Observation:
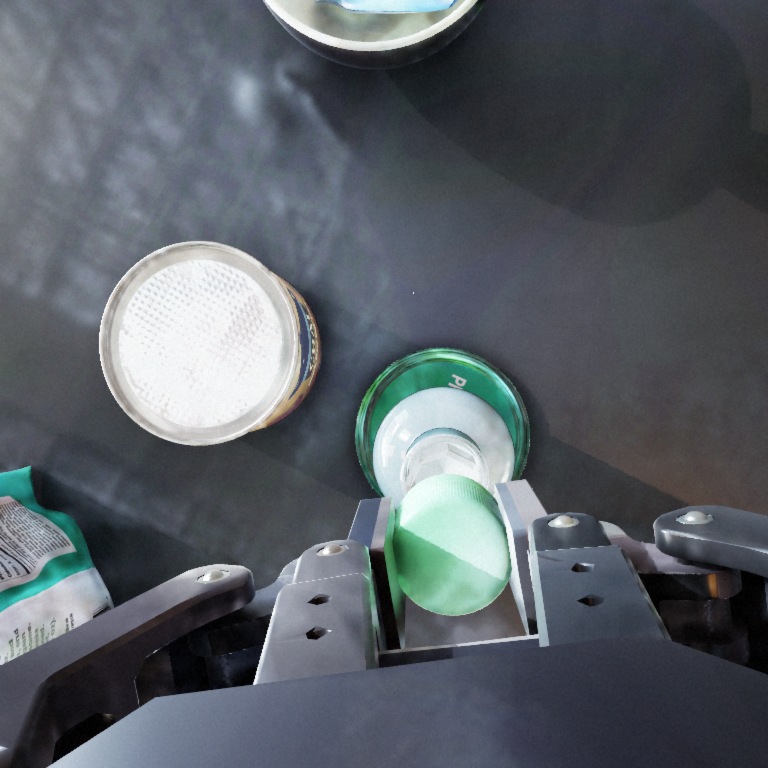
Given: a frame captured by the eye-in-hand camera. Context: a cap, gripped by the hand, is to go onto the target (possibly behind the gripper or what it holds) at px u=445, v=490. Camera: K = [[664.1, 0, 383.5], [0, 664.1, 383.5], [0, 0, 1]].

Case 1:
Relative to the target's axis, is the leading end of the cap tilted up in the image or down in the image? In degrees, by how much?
up, 4°
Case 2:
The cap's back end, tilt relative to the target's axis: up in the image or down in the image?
down
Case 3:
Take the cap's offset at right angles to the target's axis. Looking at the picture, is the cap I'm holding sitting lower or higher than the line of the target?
lower
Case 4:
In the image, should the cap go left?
Yes
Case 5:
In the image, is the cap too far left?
No
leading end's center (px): (448, 525)
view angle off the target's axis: 10°
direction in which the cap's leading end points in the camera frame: [0.07, -0.08, 0.99]
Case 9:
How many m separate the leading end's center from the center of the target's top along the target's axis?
Hard to tell when looking along the axis: probably 0.0070 to 0.0250 m. A side view would settle it.
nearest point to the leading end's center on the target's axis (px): (445, 499)
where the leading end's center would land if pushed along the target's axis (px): (448, 514)
